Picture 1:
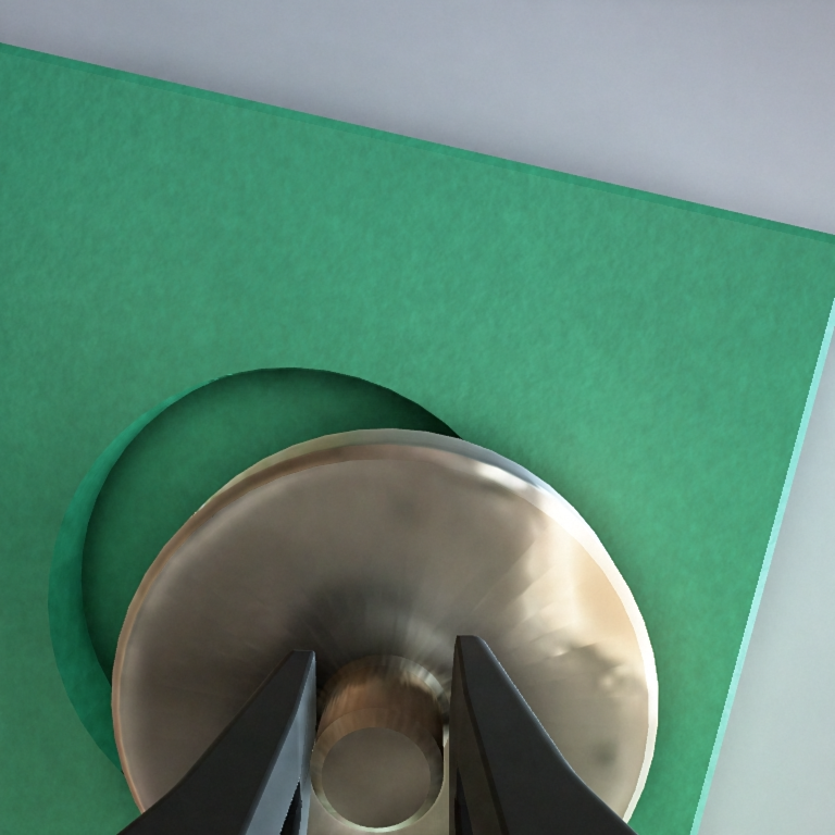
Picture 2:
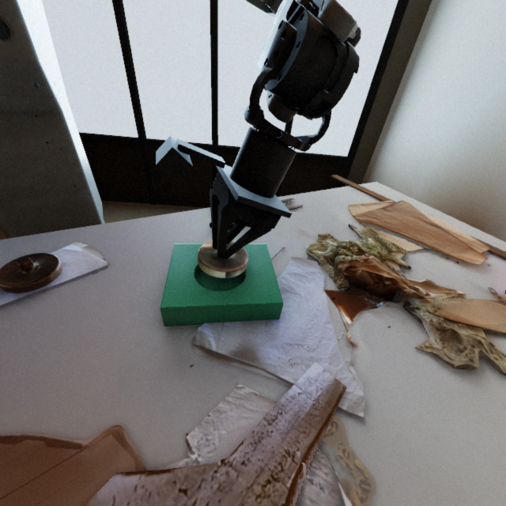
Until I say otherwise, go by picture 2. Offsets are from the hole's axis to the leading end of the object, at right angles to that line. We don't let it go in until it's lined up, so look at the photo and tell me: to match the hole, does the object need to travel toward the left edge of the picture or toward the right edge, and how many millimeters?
Toward the left edge, 3 mm
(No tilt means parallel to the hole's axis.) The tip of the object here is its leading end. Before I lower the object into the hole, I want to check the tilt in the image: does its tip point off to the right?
No
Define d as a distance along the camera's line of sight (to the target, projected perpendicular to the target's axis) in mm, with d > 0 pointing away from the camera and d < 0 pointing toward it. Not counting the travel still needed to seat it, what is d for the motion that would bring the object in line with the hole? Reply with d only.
-16
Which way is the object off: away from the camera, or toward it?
away
